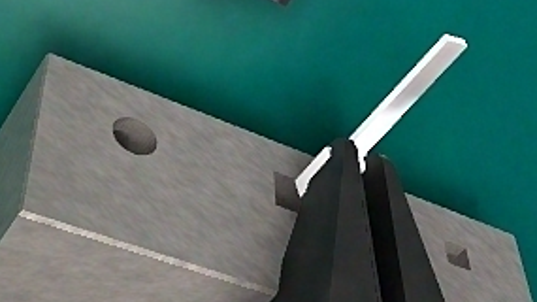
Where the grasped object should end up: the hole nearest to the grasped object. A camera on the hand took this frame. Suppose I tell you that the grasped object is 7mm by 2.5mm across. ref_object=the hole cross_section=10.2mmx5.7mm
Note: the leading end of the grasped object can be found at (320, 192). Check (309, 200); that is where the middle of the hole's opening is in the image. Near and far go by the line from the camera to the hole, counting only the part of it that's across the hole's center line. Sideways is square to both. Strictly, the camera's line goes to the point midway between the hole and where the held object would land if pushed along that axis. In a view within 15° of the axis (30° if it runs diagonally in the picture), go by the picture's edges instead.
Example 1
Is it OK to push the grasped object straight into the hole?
Not yet. Twist the grasped object 14 deg clockwise, as seen from its back end. Then push it straight in.

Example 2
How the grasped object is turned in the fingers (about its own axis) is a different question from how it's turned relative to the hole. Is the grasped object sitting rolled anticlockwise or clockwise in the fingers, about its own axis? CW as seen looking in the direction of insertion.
anticlockwise
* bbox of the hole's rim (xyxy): [273, 170, 344, 229]
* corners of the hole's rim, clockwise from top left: (273, 170), (340, 196), (344, 229), (275, 205)
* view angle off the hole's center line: 53 deg
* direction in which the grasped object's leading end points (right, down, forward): [-0.57, 0.64, 0.51]
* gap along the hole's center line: 2 mm
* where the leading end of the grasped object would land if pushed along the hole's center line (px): (312, 201)
